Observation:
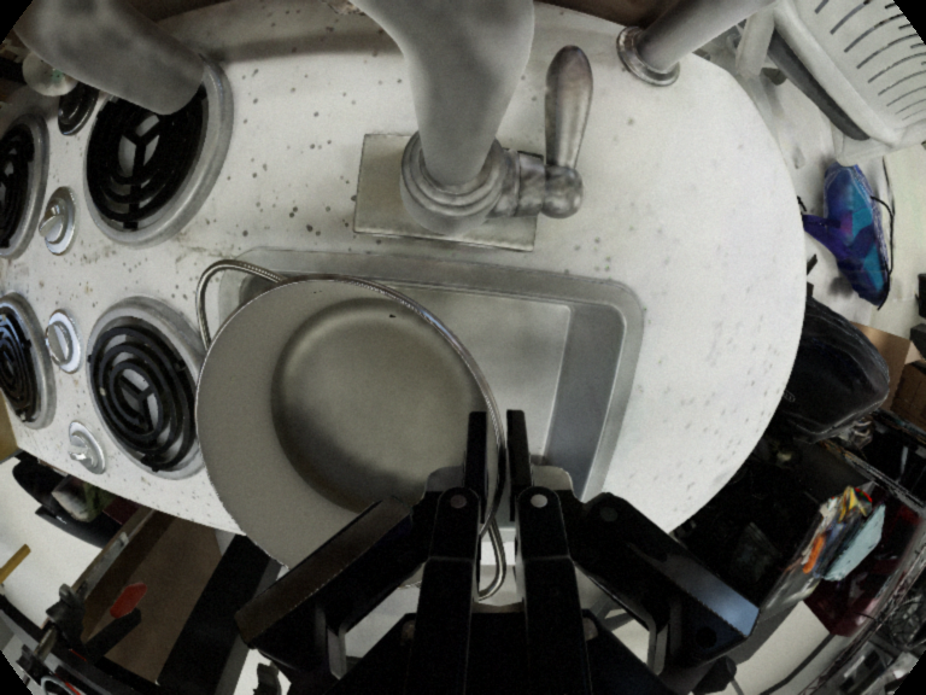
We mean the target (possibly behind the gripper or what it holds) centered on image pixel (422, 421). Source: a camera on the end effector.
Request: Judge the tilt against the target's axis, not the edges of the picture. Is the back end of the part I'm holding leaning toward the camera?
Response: Yes.
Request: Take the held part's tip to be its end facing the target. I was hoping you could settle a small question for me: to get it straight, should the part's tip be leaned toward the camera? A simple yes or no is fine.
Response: Yes
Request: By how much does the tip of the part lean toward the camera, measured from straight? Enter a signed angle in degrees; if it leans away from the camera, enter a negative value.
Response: -7°
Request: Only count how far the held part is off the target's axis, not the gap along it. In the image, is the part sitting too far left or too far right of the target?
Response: Left
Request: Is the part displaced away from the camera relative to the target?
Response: No
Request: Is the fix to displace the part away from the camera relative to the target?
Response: Yes
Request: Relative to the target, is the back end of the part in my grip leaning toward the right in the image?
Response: No
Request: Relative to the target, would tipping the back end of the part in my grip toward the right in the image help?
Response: Yes
